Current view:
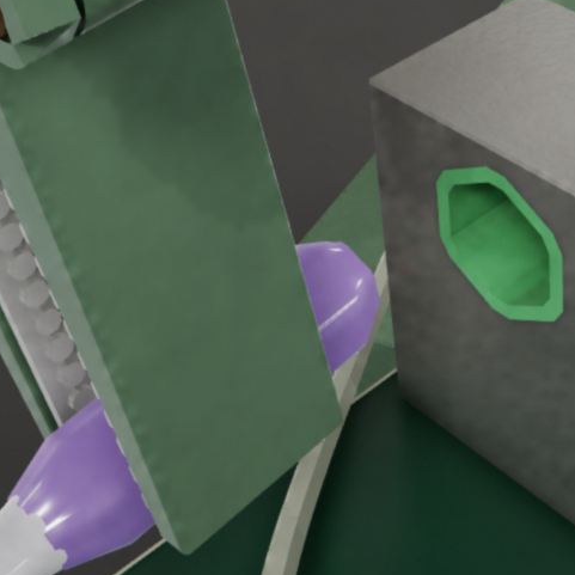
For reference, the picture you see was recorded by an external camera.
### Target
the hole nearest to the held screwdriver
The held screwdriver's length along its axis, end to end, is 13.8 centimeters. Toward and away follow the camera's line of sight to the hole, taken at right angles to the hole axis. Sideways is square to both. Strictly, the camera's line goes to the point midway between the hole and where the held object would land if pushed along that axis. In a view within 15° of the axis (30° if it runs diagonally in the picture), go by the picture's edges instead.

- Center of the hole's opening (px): [498, 245]
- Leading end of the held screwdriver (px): [351, 272]
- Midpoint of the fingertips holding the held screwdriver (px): [184, 409]
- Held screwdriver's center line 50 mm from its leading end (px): [20, 547]
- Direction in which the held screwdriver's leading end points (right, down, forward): [0.66, -0.51, 0.55]

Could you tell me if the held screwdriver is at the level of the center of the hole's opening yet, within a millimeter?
No
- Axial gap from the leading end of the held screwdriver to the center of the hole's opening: 25 mm
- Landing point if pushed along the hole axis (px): [488, 183]

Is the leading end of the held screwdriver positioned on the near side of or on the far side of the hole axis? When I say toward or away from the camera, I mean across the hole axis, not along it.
Near side

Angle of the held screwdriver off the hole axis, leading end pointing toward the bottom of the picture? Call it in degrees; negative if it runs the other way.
-6

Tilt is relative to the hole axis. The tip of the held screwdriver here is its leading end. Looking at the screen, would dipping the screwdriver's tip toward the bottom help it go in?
Yes

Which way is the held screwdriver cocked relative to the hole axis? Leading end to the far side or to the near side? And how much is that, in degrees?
Near side, 4 degrees
